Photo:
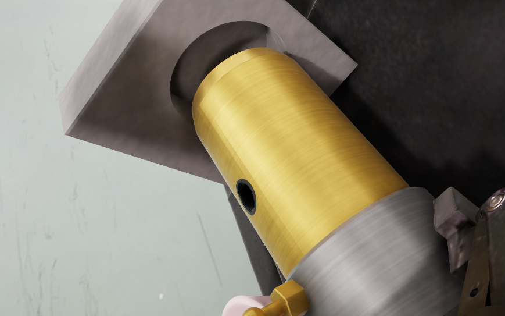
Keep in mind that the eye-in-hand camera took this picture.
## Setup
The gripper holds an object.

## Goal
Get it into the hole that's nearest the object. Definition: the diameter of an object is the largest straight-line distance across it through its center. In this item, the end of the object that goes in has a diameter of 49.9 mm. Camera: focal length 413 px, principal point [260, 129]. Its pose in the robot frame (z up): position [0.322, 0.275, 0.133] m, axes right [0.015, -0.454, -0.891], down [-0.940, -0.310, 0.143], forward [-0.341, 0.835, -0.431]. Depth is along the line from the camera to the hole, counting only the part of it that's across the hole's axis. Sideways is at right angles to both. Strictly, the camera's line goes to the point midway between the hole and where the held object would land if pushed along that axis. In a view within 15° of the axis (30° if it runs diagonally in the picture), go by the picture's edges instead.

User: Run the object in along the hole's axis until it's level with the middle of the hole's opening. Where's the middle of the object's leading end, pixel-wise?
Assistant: [237, 86]
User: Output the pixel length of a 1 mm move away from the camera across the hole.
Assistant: 1.9
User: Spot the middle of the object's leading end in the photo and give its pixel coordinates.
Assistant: [242, 93]
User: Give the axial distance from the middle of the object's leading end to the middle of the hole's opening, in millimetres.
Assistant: 5.0
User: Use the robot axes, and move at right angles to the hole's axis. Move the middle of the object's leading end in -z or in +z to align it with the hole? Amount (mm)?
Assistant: 2.8 mm +z
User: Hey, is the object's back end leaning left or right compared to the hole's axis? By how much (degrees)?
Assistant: 1° right
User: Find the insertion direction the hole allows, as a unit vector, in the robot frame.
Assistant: [0.34, 0.94, 0.00]
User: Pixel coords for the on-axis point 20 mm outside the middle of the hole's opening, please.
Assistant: [252, 108]
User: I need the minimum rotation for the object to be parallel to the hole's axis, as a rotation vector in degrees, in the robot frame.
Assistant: [-7, 3, 8]
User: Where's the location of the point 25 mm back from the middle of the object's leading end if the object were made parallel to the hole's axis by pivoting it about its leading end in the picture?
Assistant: [268, 129]
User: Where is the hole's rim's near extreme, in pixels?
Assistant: [200, 35]
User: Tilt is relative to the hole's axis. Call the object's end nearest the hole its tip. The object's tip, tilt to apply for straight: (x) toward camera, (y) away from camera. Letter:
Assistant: y
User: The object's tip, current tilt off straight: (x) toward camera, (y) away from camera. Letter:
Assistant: x
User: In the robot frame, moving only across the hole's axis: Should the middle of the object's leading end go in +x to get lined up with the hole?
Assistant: yes
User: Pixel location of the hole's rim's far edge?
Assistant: [258, 116]
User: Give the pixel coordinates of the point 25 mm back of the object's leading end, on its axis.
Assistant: [273, 134]
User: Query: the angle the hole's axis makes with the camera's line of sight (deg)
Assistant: 40
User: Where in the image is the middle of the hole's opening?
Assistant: [232, 80]
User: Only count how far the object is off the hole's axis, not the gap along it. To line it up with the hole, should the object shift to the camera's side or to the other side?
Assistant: the camera's side
